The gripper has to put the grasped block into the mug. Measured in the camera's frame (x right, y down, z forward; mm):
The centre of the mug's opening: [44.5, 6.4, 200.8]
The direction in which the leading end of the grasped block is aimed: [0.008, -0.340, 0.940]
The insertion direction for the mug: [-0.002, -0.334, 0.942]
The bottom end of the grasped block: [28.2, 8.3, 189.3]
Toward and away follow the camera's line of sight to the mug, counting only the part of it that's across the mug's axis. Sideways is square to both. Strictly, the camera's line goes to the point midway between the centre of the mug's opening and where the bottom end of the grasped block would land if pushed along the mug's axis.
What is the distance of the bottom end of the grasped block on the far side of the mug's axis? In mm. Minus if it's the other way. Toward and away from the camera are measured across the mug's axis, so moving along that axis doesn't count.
-9.3
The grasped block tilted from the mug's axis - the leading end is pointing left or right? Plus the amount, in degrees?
1° right
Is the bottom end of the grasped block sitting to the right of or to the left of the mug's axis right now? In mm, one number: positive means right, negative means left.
-13.6
